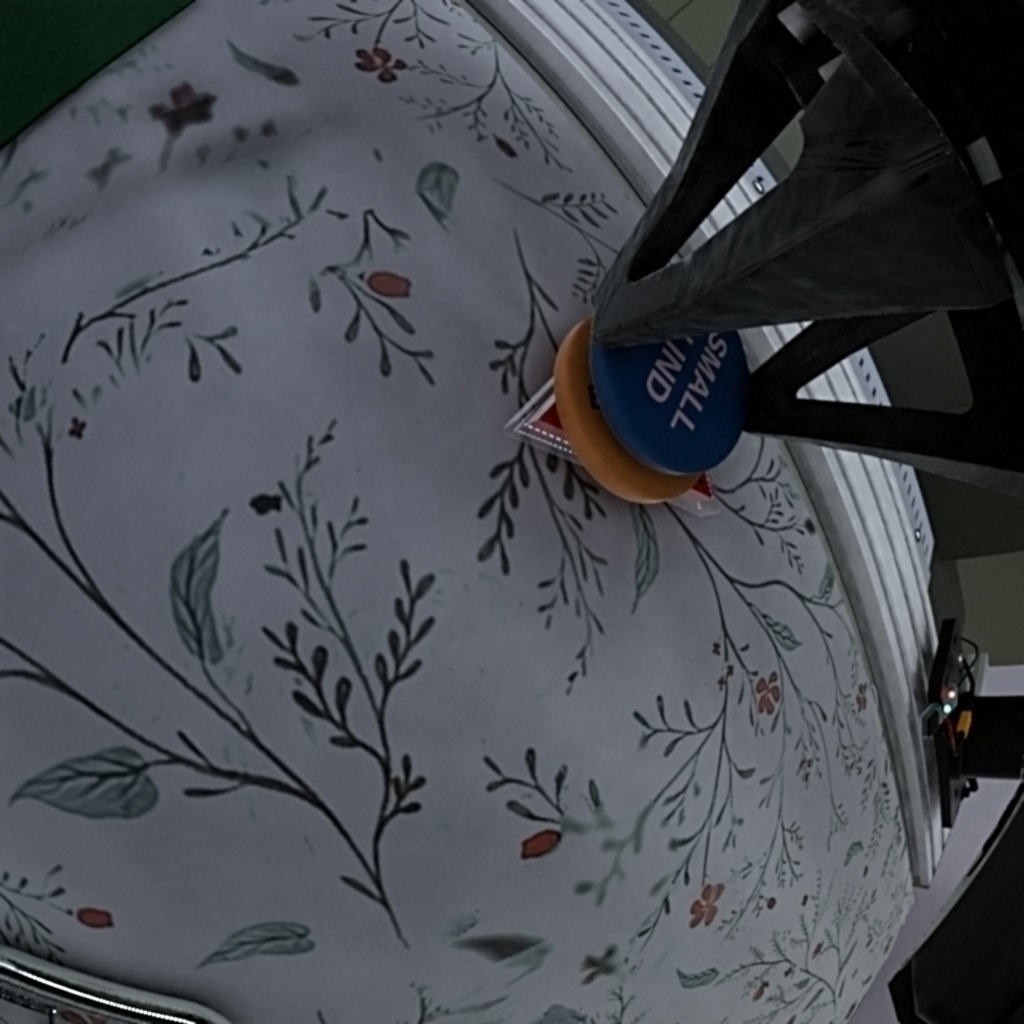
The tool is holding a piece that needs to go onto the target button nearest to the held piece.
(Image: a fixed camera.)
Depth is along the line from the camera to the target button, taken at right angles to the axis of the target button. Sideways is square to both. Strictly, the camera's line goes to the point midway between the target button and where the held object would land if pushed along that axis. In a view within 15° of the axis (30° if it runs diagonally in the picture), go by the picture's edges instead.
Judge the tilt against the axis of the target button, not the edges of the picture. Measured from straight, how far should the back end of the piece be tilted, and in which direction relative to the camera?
7°, away from the camera
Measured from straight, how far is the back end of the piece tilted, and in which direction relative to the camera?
7°, toward the camera
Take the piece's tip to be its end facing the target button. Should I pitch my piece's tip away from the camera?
No.
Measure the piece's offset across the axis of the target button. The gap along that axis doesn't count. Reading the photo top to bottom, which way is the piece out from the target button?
Toward the top
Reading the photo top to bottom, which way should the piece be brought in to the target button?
Toward the bottom
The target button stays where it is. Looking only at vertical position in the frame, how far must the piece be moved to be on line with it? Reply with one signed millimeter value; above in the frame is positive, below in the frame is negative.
-4.1 mm
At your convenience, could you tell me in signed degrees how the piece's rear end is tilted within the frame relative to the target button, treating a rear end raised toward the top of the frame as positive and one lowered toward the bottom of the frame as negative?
-9°
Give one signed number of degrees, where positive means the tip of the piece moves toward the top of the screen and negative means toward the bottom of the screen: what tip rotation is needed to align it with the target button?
-9
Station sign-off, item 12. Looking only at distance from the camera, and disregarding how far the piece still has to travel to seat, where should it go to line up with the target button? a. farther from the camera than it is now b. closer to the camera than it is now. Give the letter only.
b
